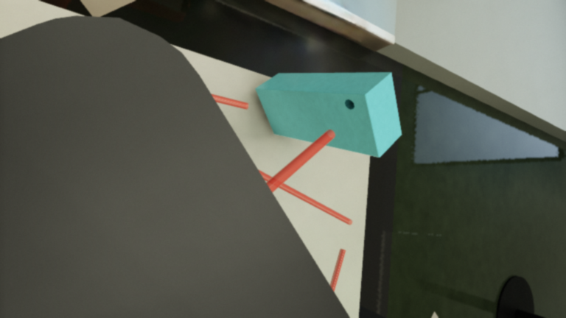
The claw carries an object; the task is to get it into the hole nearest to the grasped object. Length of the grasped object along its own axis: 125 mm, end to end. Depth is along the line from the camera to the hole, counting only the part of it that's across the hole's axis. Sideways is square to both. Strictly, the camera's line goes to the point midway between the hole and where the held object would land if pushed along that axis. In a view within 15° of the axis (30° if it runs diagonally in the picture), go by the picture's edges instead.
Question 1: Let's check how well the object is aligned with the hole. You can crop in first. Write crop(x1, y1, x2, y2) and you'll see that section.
crop(260, 70, 370, 180)
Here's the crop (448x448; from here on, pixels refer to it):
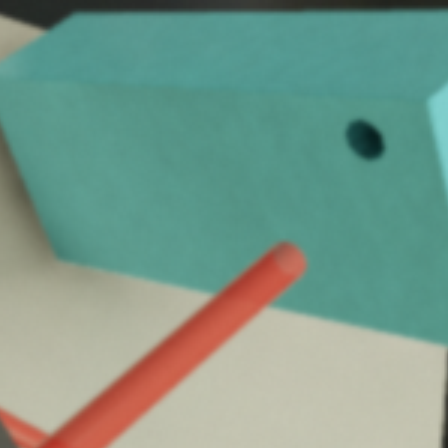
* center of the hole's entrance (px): (364, 140)
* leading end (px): (289, 258)
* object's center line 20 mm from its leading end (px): (200, 336)
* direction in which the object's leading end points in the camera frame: [0.65, -0.54, 0.53]

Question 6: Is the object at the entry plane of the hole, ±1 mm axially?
no
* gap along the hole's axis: 27 mm
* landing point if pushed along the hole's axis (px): (403, 160)

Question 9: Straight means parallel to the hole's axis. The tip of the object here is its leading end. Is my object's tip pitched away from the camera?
Yes.

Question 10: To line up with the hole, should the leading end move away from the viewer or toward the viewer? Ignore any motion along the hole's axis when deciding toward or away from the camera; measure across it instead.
away

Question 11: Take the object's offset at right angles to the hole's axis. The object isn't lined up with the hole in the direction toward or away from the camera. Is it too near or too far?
Too near
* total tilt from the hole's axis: 5°
